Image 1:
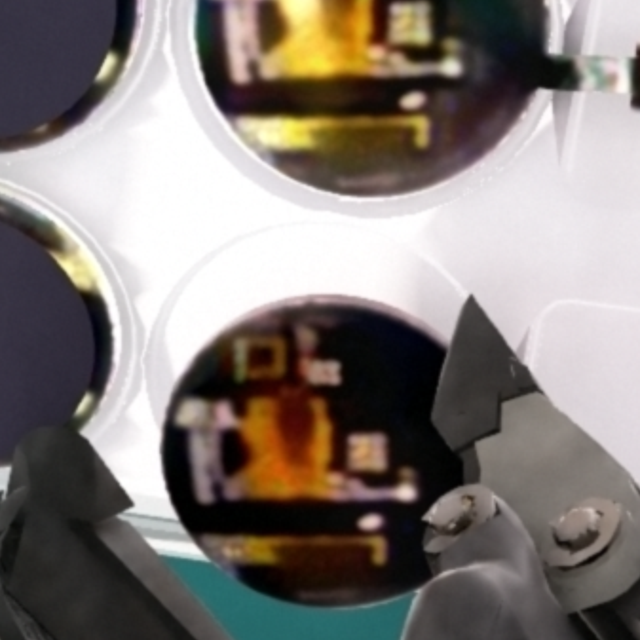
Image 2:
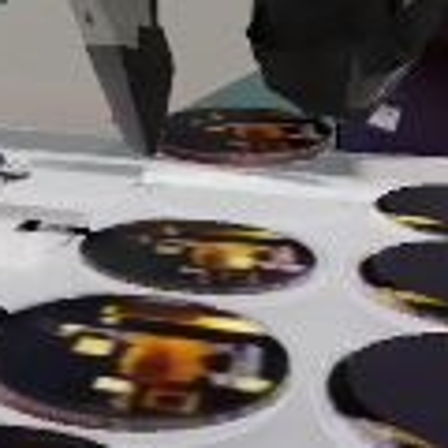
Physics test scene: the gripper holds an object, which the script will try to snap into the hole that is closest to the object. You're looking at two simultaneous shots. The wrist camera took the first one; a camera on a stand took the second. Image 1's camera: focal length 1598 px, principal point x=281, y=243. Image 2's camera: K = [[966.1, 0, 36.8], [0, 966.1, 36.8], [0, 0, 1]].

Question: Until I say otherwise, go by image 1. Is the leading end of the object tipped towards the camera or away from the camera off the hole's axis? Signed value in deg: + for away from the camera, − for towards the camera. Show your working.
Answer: Leading end at x=329, y=450
10 mm back along its center line: x=325, y=485
If it were straight, that would be at x=323, y=491
The difference has a component of 5.9 px towards the camera
At about 6.57 px/mm, that's 5.9 / 6.57 = 0.9 mm
Its tail end leans asin(0.9 / 10) = 5° that way, so its leading end points away from the camera
So: 5

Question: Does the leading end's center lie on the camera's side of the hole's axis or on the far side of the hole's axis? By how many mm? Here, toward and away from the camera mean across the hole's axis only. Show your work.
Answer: Image 1: leading end at x=329, y=450, hole at x=320, y=384
Image 2: leading end at x=237, y=140, hole at x=244, y=191
Let g be the gap along the axis, d the offset away from image 1's camera, and s the offset to the right in image 1
s ≈ 2.7 mm
In image 1 it looks 8.6 mm out along the axis: 0.49 g + 0.87 d - 0.01 s = 8.6
In image 2 it looks 12.3 mm out along the axis: 0.97 g + 0.23 d + 0.05 s = 12.3
Solving: g = 11.8 mm, d = 3.3 mm
So: 3.3 mm to the far side

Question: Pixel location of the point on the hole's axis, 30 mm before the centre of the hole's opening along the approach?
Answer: x=300, y=501

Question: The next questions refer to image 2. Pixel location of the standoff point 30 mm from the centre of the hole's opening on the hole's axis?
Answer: x=247, y=69

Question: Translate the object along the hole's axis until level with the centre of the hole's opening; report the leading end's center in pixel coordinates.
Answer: x=236, y=187

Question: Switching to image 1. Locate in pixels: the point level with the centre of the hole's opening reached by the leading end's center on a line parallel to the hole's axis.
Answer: x=336, y=407

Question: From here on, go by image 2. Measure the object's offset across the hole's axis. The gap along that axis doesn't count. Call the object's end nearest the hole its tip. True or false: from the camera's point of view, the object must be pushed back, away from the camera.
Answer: False

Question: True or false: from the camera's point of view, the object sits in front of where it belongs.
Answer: False

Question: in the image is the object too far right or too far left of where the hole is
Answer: too far left
